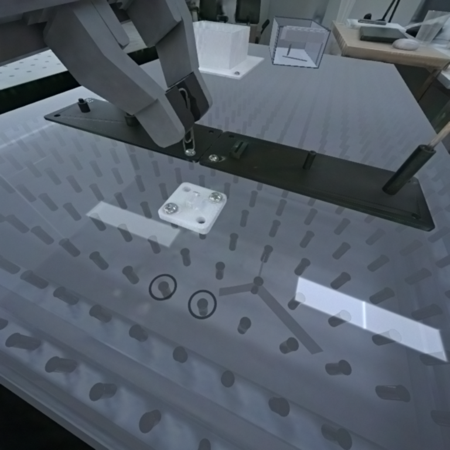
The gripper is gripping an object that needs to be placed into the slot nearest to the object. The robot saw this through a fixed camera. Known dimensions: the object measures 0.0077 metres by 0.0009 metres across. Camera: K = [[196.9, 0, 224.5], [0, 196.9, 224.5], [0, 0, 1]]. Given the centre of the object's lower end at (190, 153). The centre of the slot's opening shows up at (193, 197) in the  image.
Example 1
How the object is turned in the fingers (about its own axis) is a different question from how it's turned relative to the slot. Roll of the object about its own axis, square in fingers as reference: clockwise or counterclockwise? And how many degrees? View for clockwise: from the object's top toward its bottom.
Hard to tell from this view: somewhere between 39.0 degrees clockwise and 7.0 degrees clockwise. I'd look again from closer, or from another side.
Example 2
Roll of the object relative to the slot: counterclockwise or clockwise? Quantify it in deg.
Unclear from this view: somewhere between 37.0 degrees clockwise and 5.0 degrees clockwise. I'd look again from closer, or from another side.
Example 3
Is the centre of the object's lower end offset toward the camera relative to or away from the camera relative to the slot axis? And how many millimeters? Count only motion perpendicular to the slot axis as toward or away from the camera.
0 mm
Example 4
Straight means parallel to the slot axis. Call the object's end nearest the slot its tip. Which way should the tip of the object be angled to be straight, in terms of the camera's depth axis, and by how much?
Toward the camera, 4.8°
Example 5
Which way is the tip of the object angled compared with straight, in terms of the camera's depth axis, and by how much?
Away from the camera, 4.8°
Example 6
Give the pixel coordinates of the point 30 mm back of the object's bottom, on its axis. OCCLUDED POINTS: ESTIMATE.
(182, 99)
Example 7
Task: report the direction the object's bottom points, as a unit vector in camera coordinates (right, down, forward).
[-0.03, 0.56, 0.83]
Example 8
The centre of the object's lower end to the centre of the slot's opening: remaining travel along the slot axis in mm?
35 mm
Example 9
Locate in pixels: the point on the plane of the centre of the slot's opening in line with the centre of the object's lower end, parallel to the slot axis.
(194, 197)
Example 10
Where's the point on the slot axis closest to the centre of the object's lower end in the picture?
(189, 154)
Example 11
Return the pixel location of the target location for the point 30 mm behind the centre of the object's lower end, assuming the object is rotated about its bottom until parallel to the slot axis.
(185, 96)
